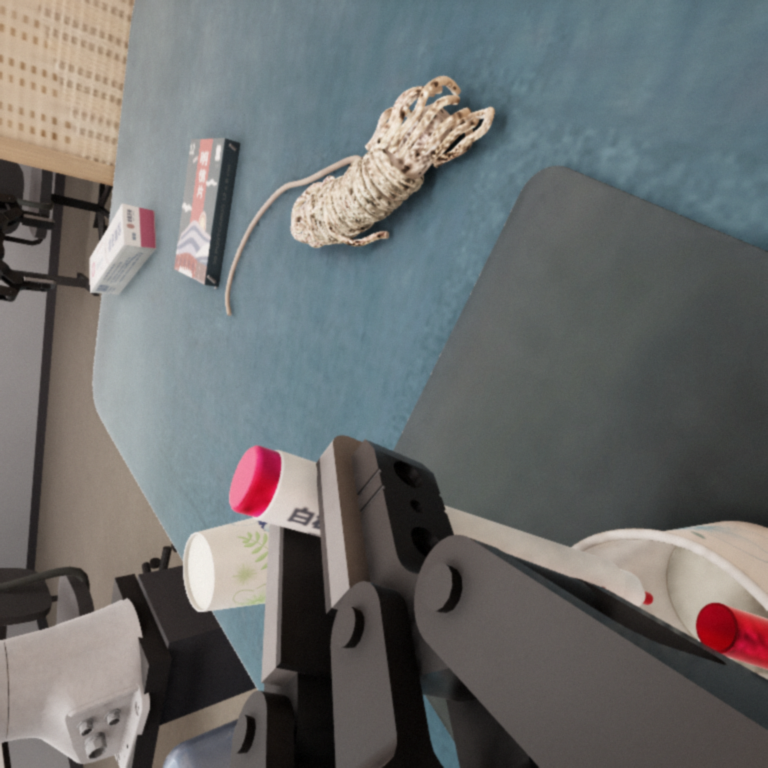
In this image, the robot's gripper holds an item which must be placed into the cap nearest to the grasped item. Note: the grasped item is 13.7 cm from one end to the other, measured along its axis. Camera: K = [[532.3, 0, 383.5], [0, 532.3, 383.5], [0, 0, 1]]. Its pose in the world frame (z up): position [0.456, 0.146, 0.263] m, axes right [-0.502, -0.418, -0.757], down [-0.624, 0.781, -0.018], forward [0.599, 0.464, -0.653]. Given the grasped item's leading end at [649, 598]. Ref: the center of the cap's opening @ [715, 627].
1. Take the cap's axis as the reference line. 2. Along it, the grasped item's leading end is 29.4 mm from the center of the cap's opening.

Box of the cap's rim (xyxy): [698, 605, 735, 650]
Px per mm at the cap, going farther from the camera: 2.8
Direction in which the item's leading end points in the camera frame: [0.80, 0.36, 0.47]
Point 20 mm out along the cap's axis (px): [667, 611]
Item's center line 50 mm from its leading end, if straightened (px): [512, 553]
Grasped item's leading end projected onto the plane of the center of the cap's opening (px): [721, 622]
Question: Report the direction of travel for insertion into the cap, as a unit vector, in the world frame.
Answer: [-0.54, 0.00, -0.84]
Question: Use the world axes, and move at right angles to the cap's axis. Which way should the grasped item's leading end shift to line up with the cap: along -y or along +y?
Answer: +y
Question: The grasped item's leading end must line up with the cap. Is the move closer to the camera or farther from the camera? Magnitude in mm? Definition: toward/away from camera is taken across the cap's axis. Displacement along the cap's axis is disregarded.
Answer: Farther, 1.7 mm
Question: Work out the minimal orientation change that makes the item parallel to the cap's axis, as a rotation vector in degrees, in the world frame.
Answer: [-8, 12, 5]
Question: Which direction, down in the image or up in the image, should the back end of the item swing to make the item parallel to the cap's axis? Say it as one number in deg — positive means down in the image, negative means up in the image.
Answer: -1
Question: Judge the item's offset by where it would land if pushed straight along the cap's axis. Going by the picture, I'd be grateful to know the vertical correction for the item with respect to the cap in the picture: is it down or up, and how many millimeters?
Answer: Down, 1.9 mm
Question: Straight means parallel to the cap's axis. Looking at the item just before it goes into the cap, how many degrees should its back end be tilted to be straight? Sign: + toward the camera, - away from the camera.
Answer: -15°
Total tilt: 15°
